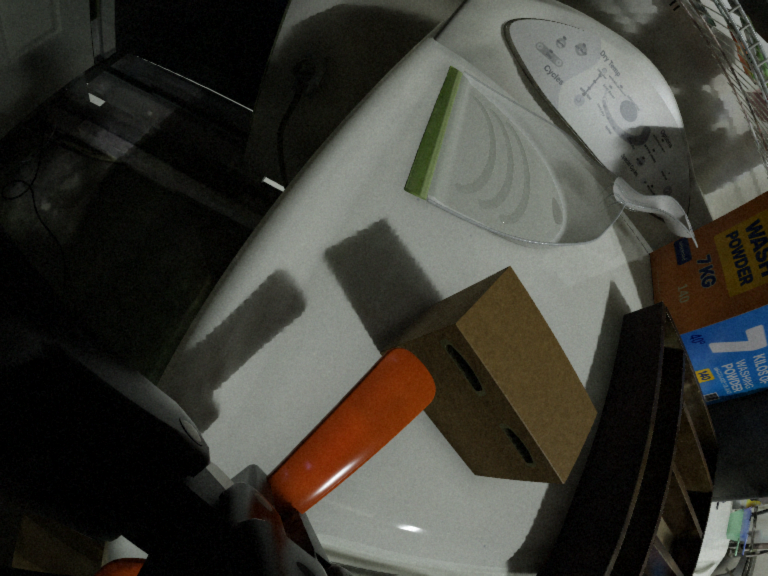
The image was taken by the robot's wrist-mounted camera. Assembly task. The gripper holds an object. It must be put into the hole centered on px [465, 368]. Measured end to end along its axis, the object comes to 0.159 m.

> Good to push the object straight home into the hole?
Not yet. Tilt the object's rear end 8° nearer to the camera, pivoting on its leading end. Shift the object 12.3 mm to the right and 12.6 mm further from the camera. Then guide it straight in.
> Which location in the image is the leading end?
(422, 364)
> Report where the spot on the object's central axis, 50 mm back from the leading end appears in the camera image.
(309, 471)
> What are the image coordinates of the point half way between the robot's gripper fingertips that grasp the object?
(256, 510)
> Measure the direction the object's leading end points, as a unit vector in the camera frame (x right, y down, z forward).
[0.69, -0.57, 0.45]
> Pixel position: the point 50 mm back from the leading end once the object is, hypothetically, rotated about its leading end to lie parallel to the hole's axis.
(308, 470)
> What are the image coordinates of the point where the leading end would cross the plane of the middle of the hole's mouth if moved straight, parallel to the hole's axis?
(454, 331)
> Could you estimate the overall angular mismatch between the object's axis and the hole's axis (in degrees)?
8°
